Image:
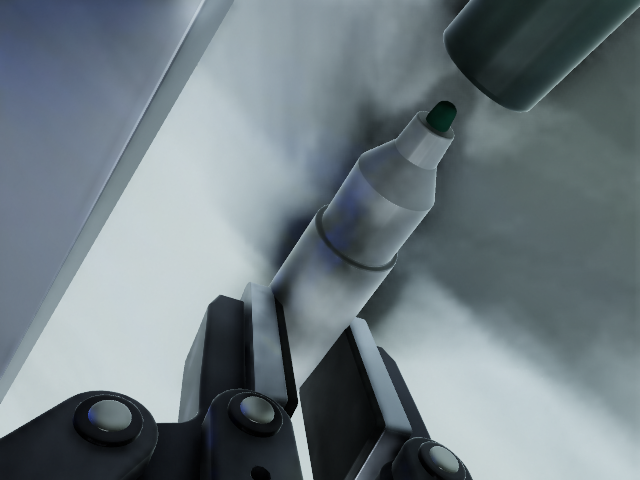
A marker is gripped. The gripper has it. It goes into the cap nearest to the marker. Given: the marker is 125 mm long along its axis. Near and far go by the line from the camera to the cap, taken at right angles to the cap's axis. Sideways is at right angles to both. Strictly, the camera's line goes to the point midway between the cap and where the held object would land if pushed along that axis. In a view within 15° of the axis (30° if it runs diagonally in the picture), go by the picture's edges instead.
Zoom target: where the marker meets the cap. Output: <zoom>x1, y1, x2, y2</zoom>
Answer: <zoom>340, 0, 600, 260</zoom>
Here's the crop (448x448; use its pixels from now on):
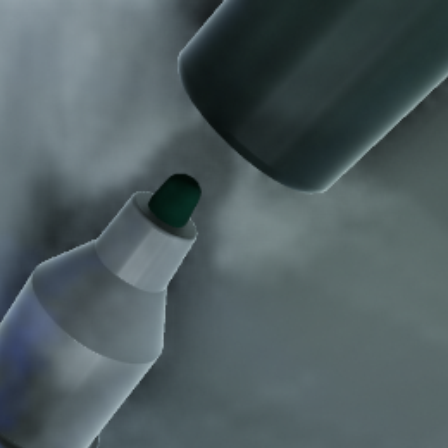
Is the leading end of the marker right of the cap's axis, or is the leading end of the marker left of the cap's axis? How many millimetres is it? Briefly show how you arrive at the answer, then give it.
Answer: Leading end at (191, 178), cap at (251, 123)
Gap along the axis ≈ 7.0 mm
Pushed straight in, it lands at (246, 119)
Its miss has a component of 5.7 px left
Scale that way ≈ 11.72 px/mm
Offset = 5.7 / 11.72 = 0.5 mm
Answer: left, 0.5 mm
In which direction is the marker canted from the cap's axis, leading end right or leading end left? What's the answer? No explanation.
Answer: left
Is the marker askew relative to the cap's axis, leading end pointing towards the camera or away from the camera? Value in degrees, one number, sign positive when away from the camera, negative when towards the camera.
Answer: 1
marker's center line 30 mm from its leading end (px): (30, 405)
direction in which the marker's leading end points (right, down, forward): [0.44, -0.67, -0.60]
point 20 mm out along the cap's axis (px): (105, 277)
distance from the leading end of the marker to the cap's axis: 0.5 mm
